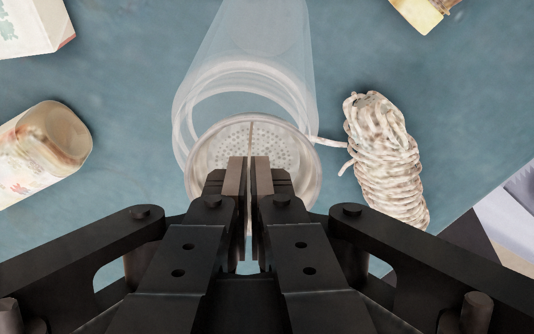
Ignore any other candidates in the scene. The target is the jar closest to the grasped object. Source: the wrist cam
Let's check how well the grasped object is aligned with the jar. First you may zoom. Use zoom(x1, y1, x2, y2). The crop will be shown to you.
zoom(130, 0, 390, 260)
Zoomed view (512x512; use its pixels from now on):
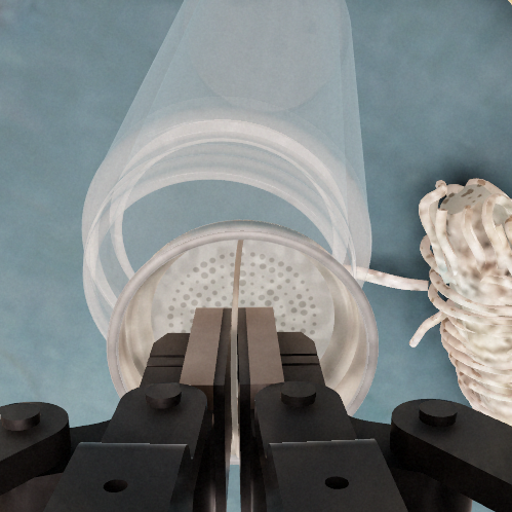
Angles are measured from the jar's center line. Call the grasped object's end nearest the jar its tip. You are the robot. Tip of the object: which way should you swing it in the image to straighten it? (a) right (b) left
a
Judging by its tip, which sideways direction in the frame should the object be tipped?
Right
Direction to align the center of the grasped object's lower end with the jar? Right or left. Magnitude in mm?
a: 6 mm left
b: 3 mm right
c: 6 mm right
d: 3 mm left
a
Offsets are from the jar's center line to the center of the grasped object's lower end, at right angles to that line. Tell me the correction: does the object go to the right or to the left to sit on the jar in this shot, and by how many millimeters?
To the left, 6 millimeters
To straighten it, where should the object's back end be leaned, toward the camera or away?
It should be leaned away from the camera.
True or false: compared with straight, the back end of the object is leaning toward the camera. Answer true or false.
true
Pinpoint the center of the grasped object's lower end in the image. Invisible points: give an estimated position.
[242, 319]
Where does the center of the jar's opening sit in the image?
[217, 294]
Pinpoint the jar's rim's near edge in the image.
[233, 181]
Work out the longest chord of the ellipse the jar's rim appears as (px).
250 px
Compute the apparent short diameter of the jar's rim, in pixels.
207 px
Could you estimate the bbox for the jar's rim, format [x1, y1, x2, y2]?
[93, 181, 342, 391]
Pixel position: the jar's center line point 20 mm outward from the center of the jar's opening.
[206, 351]
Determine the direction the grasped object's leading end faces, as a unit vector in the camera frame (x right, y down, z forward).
[-0.03, -0.47, 0.88]
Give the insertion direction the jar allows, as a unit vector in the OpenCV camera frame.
[0.05, -0.58, 0.81]
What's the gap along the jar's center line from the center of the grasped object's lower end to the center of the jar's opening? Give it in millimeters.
8 mm
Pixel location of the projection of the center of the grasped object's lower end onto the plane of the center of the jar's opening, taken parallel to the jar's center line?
[245, 297]
